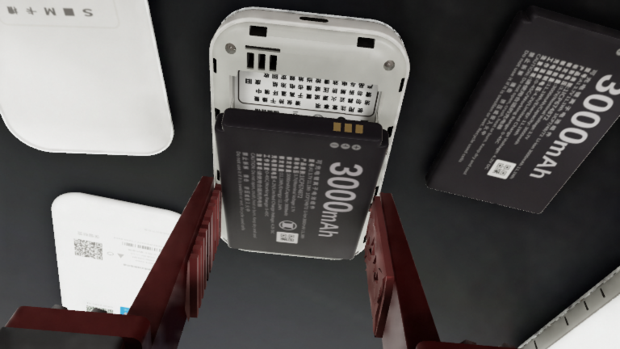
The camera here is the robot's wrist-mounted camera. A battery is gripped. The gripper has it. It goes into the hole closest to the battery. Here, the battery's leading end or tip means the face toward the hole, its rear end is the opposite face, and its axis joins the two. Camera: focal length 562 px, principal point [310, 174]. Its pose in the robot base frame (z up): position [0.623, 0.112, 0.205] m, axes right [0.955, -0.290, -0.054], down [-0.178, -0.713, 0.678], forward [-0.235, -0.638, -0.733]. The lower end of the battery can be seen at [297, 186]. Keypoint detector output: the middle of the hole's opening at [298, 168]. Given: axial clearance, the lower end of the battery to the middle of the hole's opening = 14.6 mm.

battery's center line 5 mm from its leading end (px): [295, 199]
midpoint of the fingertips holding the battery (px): [294, 214]
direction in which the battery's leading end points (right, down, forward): [0.07, -0.83, 0.56]
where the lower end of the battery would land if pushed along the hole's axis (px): [300, 158]

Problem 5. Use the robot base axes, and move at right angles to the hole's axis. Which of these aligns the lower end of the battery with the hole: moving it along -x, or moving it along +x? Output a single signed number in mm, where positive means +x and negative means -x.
-1.9

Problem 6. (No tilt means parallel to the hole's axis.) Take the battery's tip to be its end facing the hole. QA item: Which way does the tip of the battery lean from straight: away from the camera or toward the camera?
The tip leans 13° toward the camera.

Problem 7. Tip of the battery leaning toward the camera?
Yes

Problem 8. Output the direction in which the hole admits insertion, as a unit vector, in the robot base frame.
[0.00, 0.00, -1.00]

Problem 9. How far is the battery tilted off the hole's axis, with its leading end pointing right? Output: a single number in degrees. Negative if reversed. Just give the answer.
0

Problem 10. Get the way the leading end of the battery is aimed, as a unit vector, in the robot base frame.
[0.09, 0.21, -0.97]

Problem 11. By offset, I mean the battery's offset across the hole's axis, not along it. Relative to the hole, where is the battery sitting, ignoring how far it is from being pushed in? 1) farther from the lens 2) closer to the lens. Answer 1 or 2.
2

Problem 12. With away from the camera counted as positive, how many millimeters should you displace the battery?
4.8 mm

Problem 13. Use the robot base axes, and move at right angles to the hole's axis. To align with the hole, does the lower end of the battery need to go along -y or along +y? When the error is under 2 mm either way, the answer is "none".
-y

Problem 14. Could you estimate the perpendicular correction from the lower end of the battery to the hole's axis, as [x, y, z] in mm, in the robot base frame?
[-1.9, -4.5, 0.0]
